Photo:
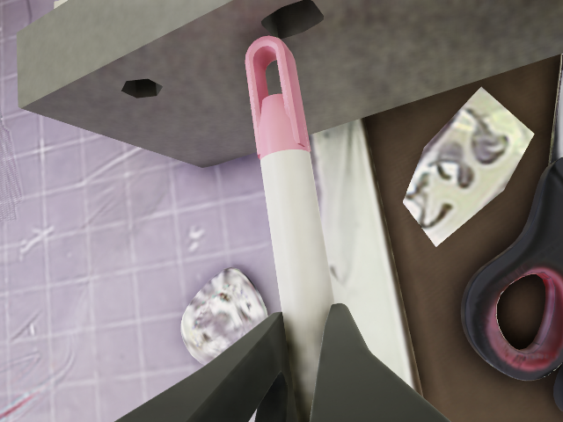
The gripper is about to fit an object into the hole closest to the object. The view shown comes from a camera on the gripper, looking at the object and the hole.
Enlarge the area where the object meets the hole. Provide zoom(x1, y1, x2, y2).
zoom(140, 0, 370, 230)
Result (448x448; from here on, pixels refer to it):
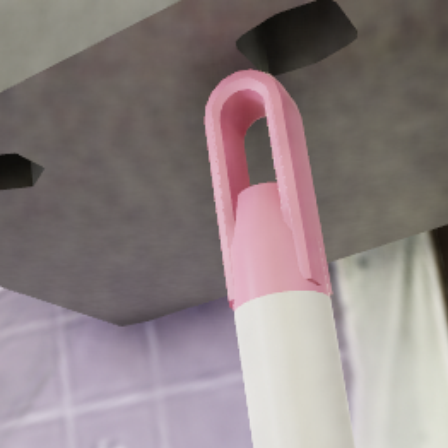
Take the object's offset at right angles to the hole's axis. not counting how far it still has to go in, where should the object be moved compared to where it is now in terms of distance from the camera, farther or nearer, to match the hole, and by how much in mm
nearer, 3 mm
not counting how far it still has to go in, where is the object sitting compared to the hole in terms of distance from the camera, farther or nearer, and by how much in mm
farther, 3 mm
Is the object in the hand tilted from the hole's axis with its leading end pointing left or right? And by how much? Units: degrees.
0 deg
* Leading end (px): (247, 83)
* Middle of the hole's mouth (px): (297, 39)
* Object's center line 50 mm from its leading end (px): (302, 434)
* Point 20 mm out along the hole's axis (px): (319, 174)
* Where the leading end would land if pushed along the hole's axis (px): (244, 62)
